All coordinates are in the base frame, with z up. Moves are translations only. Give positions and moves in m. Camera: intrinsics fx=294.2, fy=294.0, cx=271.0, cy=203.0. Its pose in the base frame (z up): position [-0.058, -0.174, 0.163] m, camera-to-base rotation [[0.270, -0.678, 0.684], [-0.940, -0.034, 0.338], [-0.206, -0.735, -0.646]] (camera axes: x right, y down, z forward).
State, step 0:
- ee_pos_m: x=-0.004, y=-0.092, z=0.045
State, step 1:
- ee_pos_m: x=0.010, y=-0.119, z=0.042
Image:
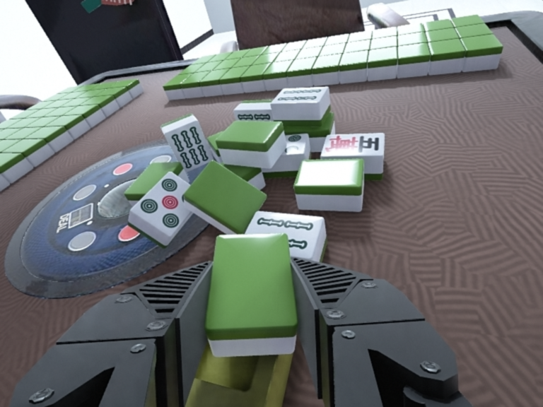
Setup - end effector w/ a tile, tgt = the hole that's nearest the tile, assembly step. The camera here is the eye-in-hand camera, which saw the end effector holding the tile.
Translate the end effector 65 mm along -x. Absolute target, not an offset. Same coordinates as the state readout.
x=-0.055, y=-0.119, z=0.042

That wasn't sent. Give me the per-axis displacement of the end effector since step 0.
x=0.014, y=-0.027, z=-0.003
